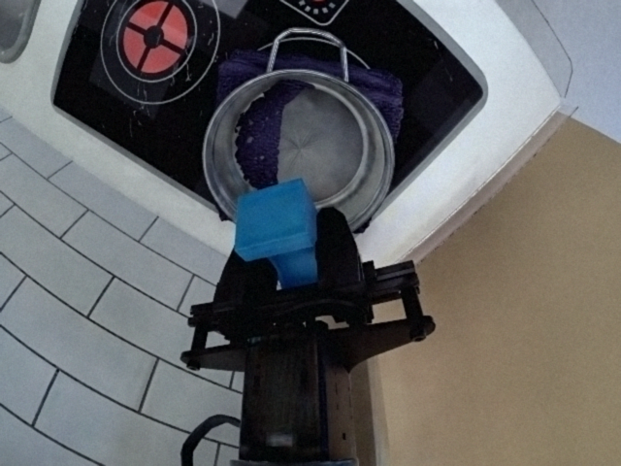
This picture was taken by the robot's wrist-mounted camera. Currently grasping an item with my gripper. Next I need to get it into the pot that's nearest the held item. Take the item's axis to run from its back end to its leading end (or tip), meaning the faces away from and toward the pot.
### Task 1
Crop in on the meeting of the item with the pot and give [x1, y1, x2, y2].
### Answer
[80, 0, 460, 380]
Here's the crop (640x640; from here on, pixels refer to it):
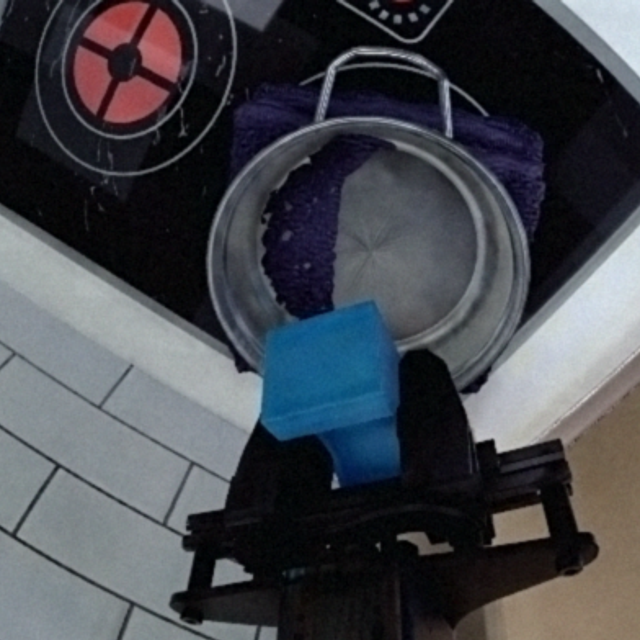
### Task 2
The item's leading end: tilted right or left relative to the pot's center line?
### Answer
left
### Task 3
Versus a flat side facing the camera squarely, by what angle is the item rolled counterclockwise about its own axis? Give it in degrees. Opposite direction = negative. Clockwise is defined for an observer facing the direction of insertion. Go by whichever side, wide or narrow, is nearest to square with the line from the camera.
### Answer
17
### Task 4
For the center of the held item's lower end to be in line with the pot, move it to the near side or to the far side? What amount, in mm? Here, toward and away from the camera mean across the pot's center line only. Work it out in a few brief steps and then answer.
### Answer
Leading end at (359, 381), pot at (364, 284)
Gap along the axis ≈ 15.2 mm
Pushed straight in, it lands at (363, 354)
Its miss has a component of 69.3 px to the far side
Scale that way ≈ 2.88 px/mm
Offset = 69.3 / 2.88 = 24.1 mm
=> near side, 24.1 mm
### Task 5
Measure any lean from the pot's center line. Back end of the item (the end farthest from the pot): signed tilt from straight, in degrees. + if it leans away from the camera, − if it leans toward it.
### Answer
19°
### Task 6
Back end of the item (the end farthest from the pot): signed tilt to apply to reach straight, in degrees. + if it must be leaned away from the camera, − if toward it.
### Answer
-19°
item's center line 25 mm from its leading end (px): (365, 457)
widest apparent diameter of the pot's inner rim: 311 px
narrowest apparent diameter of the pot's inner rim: 286 px
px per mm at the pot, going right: 3.4
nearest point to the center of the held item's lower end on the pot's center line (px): (360, 307)
